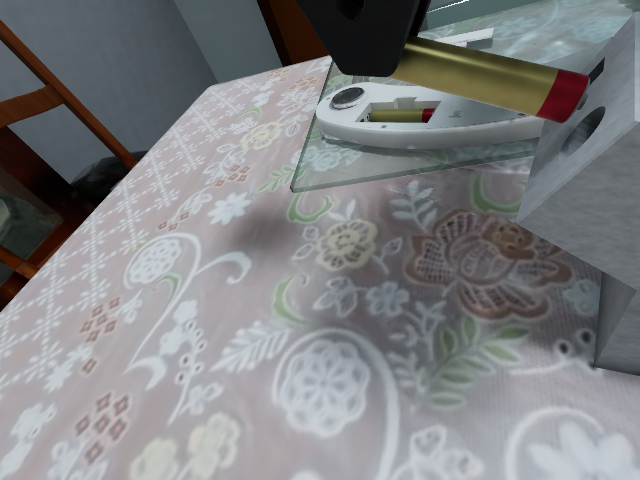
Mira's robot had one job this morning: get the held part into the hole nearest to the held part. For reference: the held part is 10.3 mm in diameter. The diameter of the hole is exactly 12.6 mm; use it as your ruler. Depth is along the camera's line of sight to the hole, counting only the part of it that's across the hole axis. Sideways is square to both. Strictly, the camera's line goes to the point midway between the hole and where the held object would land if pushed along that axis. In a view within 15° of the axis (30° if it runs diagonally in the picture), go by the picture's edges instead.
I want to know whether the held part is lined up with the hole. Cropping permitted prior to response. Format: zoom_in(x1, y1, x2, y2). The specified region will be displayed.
zoom_in(300, 0, 640, 340)
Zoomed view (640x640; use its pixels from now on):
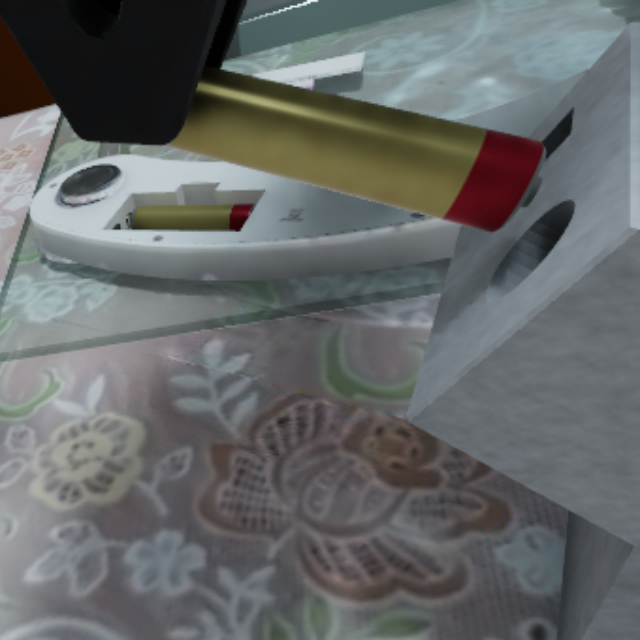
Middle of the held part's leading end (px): x=533, y=192
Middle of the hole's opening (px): x=527, y=252
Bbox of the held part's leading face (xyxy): [509, 149, 559, 233]
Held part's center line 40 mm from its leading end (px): x=206, y=112
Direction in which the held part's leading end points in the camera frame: [0.88, 0.38, -0.28]
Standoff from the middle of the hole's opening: 0.31 cm
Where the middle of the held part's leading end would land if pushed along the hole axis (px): x=558, y=204

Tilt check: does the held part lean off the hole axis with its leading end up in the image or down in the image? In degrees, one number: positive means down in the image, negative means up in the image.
-11

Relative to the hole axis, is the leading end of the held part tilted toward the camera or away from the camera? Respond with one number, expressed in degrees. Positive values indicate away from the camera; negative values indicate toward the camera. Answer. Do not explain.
-3

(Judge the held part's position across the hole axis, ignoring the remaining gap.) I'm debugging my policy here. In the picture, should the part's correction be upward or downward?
Downward
